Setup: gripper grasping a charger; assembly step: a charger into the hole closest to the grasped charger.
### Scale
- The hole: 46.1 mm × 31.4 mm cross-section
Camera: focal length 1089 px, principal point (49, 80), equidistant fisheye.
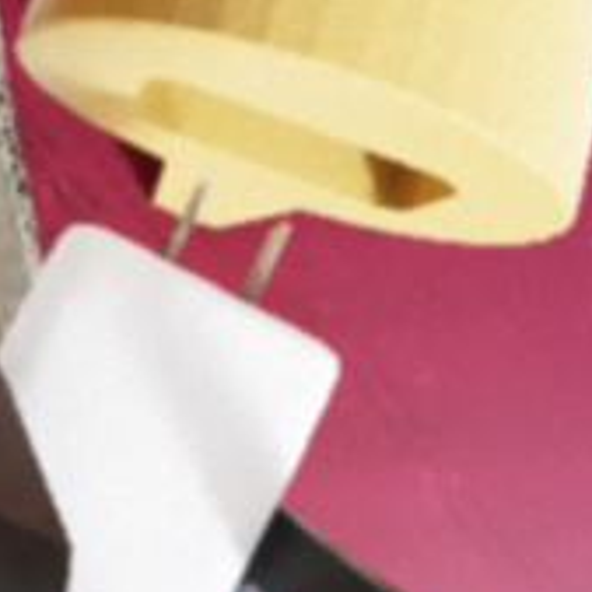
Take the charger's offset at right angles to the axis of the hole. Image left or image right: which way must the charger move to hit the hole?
Image right
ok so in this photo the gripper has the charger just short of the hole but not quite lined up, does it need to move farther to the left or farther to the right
farther to the right
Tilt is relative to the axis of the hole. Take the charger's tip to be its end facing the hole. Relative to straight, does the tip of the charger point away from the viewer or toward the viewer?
away
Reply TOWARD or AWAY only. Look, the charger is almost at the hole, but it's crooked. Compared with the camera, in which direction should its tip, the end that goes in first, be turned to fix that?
TOWARD
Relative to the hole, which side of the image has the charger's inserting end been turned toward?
Right
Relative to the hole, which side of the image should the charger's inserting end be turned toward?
Left
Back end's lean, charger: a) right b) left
b
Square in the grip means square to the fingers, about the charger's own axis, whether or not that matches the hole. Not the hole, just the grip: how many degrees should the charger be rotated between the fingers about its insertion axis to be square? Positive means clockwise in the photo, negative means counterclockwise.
12°
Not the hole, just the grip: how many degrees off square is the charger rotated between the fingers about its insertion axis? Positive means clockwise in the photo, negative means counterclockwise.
-12°
